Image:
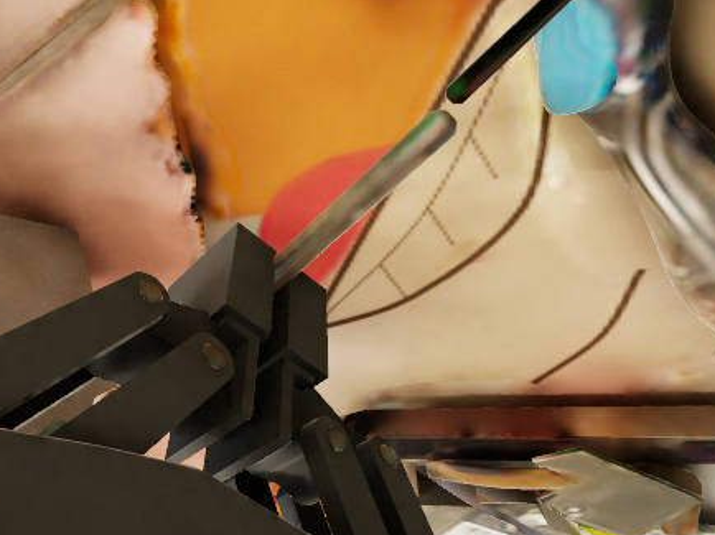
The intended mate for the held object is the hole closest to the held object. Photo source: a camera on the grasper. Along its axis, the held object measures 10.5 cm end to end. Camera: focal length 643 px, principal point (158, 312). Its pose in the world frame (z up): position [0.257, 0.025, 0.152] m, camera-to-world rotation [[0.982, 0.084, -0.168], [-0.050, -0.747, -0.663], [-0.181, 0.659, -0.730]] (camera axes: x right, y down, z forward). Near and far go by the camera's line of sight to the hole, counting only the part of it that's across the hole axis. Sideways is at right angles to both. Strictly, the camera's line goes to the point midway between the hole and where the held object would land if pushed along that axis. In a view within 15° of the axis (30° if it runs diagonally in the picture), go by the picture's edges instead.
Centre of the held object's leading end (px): (109, 417)
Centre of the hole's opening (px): (62, 442)
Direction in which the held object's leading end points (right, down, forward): [-0.59, 0.60, 0.54]
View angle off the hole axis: 36.5°
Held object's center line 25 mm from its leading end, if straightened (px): (181, 350)
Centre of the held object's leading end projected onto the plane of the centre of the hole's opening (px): (62, 461)
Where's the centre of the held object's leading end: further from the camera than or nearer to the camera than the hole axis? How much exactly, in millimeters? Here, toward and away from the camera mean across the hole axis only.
3.2 mm nearer
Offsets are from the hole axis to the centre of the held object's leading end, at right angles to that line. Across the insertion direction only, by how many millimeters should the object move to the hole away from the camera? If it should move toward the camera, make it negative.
+3.2 mm
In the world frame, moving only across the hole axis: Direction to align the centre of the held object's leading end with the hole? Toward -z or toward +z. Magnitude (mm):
4.1 mm -z
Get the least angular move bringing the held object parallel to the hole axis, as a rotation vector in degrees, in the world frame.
[5, -4, 3]
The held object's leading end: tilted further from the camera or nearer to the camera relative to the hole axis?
Nearer
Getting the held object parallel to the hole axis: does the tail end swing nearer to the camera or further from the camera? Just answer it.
Nearer
